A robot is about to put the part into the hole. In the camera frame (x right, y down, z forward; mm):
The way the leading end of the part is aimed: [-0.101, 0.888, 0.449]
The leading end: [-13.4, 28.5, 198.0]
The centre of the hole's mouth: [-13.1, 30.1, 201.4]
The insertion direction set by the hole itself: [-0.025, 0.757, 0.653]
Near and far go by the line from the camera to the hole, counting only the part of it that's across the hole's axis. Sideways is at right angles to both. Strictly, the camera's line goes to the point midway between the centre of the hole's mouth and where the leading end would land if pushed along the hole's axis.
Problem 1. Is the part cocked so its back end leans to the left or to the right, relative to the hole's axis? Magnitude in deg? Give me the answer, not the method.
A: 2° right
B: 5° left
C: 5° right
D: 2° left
C
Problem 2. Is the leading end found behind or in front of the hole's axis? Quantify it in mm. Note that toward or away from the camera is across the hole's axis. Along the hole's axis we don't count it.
In front, 1.5 mm
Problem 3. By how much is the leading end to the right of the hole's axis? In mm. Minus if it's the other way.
-0.5
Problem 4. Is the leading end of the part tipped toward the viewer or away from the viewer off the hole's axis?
Toward
